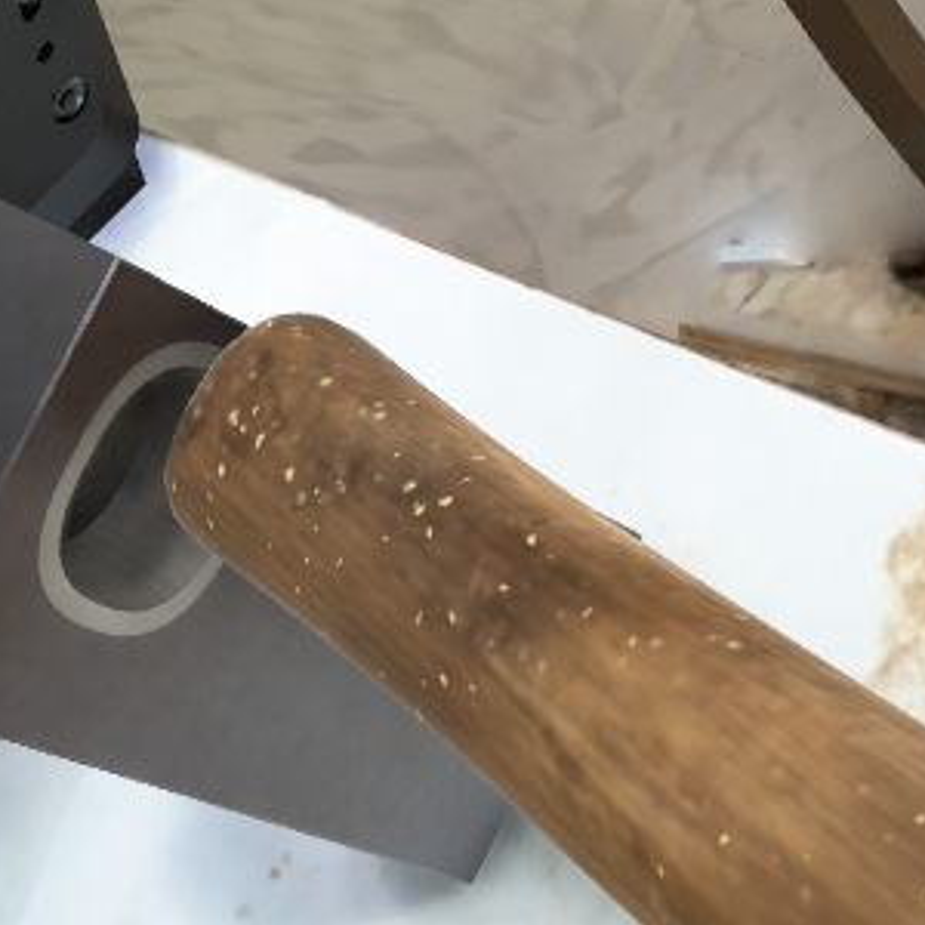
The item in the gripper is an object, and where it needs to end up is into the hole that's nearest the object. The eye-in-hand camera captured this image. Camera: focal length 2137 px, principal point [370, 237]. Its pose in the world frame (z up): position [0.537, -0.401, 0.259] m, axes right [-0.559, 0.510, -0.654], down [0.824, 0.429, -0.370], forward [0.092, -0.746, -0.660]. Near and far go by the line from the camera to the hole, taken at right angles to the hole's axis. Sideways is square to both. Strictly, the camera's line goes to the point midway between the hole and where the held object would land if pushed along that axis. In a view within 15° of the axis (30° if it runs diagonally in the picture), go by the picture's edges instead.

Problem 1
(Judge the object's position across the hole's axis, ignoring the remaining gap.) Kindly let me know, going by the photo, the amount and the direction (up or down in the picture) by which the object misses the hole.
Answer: Up, 13.2 mm
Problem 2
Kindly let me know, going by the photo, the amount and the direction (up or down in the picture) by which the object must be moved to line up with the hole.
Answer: Down, 13.2 mm
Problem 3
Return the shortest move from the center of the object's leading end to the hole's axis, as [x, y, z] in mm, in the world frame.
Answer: [12.8, 2.7, 2.0]
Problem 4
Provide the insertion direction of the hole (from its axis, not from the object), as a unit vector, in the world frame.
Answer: [0.21, -0.98, 0.00]
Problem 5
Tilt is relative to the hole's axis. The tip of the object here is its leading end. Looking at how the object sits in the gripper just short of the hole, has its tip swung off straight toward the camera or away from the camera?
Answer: Its tip has swung 5° away from the camera.
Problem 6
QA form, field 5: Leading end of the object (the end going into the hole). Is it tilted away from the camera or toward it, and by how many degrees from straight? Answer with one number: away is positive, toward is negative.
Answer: 5°
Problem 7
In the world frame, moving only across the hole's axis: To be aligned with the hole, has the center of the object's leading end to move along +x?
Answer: yes
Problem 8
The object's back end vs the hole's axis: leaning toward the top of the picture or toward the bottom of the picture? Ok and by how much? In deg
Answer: 6 degrees down
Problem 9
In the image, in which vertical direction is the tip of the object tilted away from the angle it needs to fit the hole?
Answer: Up
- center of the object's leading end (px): [250, 416]
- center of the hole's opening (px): [162, 490]
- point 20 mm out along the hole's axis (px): [255, 547]
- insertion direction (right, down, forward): [-0.62, -0.25, 0.75]
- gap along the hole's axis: 6.5 mm
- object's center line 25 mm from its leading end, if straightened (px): [376, 483]
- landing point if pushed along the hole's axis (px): [220, 400]
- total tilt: 8 degrees
